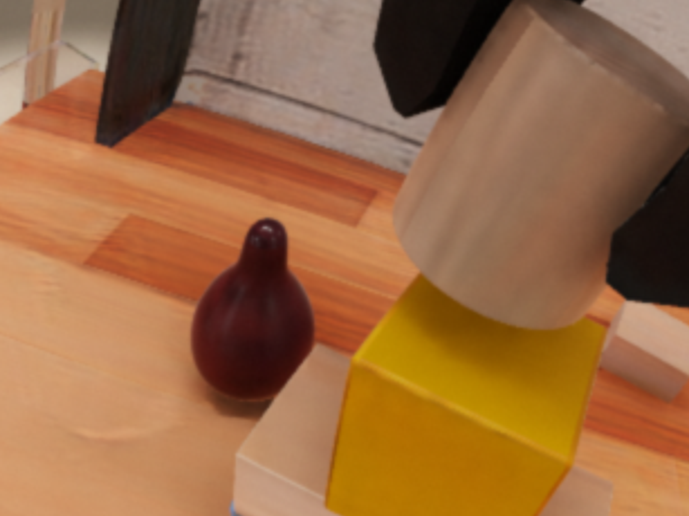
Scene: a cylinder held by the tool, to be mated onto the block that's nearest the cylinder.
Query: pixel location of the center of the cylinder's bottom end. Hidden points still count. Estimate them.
(494, 249)

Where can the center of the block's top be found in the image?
(498, 338)

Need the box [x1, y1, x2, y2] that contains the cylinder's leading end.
[390, 181, 588, 332]

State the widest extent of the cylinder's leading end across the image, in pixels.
221 px

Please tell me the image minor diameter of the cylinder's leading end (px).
116 px

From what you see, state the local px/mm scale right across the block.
7.8

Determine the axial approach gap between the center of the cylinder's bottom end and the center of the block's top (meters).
0.007 m

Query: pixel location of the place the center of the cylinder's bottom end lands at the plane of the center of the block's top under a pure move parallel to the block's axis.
(475, 290)

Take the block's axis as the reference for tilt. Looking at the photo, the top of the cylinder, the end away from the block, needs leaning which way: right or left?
left

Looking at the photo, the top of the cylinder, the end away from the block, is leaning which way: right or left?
right

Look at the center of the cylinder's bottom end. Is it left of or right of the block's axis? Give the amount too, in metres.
Left, 0.005 m

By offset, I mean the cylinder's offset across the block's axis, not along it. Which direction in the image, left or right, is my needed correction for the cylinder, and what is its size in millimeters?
Right, 5 mm

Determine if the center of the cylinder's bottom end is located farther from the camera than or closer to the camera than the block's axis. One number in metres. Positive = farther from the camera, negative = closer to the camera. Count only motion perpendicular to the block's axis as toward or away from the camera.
0.008

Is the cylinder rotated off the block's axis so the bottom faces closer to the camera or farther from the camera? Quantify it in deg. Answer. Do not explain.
0 deg

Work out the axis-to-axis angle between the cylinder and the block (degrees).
6 deg
